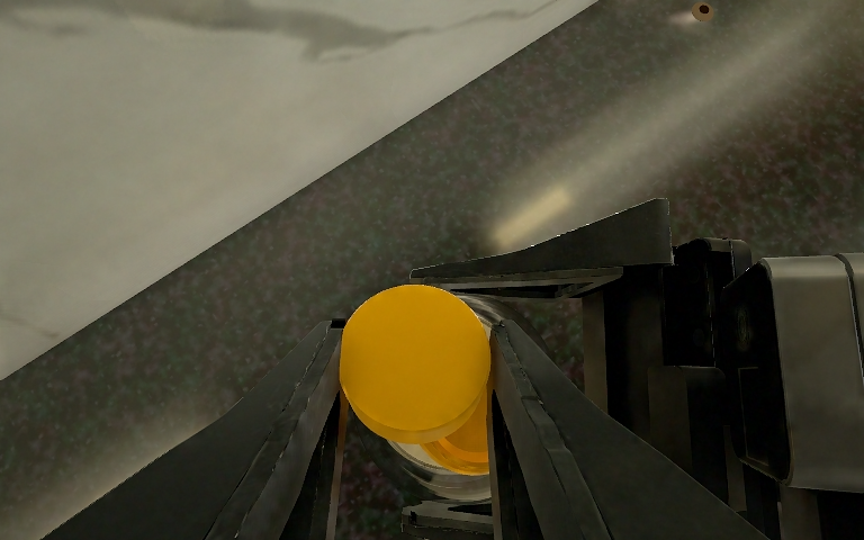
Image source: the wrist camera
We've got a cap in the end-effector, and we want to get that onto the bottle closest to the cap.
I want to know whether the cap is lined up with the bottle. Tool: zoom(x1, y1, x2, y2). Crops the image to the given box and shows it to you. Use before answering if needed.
zoom(210, 180, 570, 540)
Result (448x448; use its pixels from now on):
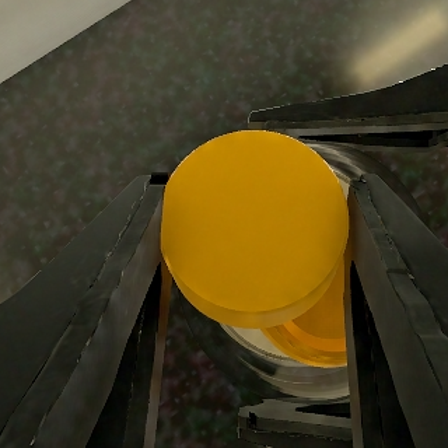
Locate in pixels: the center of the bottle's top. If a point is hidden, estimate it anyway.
(334, 284)
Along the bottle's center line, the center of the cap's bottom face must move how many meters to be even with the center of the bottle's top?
Can't tell exactly when looking along the axis: probably 0.0000 to 0.0070 m. A side view would help.
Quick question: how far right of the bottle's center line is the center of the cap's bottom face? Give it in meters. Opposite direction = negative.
-0.0138
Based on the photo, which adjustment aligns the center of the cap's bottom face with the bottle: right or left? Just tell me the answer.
Right
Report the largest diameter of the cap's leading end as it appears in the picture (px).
175 px
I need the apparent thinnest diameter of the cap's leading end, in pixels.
172 px
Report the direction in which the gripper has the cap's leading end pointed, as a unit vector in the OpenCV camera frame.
[-0.02, 0.45, 0.89]
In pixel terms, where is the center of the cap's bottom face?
(254, 237)
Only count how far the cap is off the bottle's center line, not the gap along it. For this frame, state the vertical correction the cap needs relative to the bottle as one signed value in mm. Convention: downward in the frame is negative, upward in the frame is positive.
-7.9 mm
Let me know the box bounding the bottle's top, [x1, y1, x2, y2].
[262, 211, 406, 361]
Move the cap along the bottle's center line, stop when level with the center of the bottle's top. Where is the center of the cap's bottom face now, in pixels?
(254, 237)
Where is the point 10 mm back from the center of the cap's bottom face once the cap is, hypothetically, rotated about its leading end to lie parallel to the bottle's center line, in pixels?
(253, 236)
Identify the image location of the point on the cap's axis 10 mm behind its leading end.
(253, 219)
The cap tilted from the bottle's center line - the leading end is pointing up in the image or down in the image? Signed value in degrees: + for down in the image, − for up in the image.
+15
